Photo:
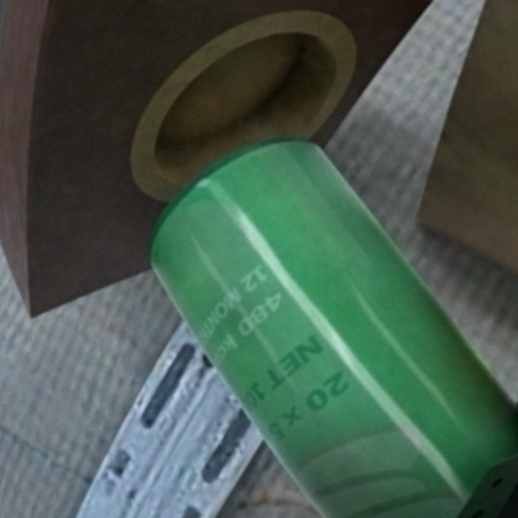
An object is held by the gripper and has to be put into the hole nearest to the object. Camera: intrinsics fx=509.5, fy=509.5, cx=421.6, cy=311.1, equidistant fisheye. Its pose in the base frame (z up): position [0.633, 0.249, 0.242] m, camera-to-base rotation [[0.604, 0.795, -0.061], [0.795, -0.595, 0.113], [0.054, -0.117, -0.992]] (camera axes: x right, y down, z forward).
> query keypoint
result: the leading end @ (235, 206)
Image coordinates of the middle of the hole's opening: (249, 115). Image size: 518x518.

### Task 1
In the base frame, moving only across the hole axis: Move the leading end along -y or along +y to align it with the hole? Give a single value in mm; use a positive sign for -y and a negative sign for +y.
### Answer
-20.8
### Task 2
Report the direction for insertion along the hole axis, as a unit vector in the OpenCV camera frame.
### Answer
[-0.60, -0.79, 0.06]
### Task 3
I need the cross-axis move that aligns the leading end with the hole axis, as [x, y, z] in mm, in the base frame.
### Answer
[0.0, 20.8, 11.6]
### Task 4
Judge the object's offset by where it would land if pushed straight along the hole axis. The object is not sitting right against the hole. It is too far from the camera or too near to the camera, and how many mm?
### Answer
Too far from the camera, by 11.6 mm.
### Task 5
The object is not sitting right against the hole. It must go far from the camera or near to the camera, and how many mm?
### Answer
Near to the camera, by 11.6 mm.
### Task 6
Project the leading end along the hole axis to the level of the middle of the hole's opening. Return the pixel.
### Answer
(209, 166)
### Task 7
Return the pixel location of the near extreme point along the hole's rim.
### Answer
(218, 57)
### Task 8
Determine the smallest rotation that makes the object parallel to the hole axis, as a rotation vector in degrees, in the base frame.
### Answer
[0, 0, 0]
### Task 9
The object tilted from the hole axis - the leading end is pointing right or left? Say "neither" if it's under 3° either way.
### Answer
neither
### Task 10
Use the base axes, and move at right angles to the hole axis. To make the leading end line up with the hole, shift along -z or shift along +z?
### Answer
+z
